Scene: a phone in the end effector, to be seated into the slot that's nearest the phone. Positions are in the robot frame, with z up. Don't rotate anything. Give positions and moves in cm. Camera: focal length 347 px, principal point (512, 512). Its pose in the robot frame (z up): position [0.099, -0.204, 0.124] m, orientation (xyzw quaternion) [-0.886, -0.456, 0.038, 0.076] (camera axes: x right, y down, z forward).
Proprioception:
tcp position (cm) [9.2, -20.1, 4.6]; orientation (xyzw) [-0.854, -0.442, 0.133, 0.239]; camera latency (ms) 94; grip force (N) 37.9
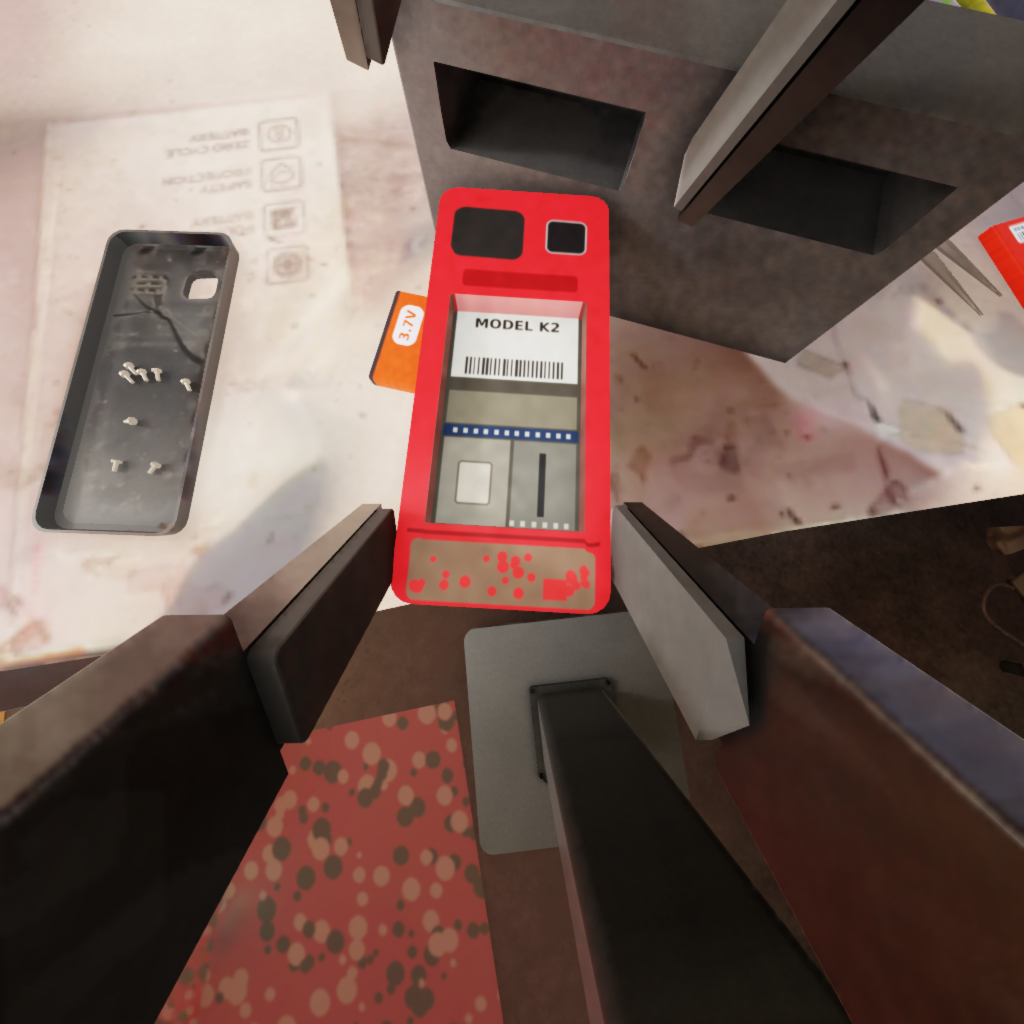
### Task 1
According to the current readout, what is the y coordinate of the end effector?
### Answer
-20.1

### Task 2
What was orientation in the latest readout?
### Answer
[-0.854, -0.442, 0.133, 0.239]
